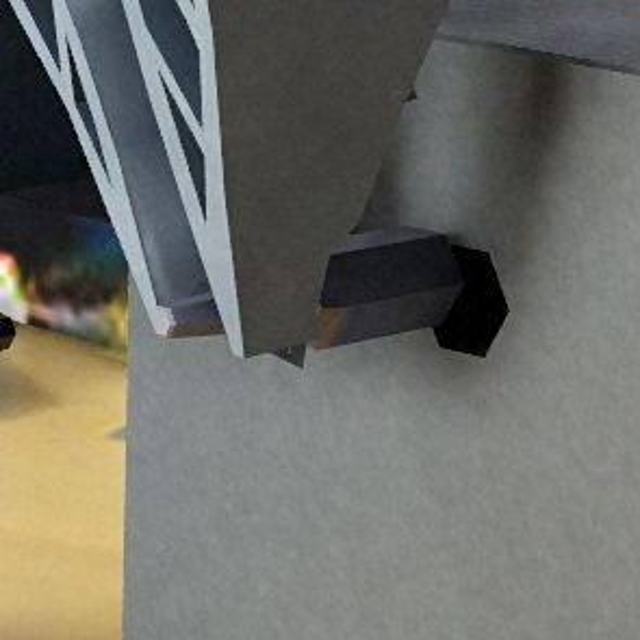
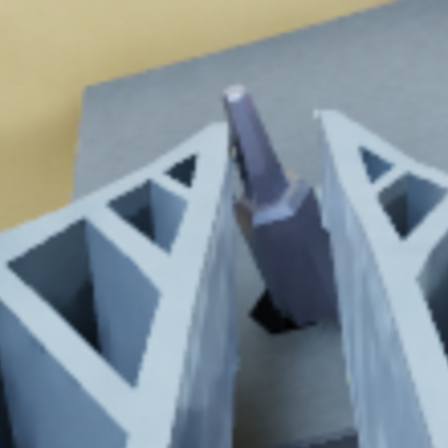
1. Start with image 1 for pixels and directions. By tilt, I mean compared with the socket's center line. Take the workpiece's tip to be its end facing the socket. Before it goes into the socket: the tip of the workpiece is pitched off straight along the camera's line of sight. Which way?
Away from the lens
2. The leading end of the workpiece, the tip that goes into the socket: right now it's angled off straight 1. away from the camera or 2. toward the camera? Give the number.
1
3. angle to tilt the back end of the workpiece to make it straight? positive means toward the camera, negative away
-2°
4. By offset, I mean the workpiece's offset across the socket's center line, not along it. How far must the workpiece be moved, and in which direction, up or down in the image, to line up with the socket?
2 mm down
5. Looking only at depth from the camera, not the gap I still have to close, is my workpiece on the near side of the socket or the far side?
It's on the far side.
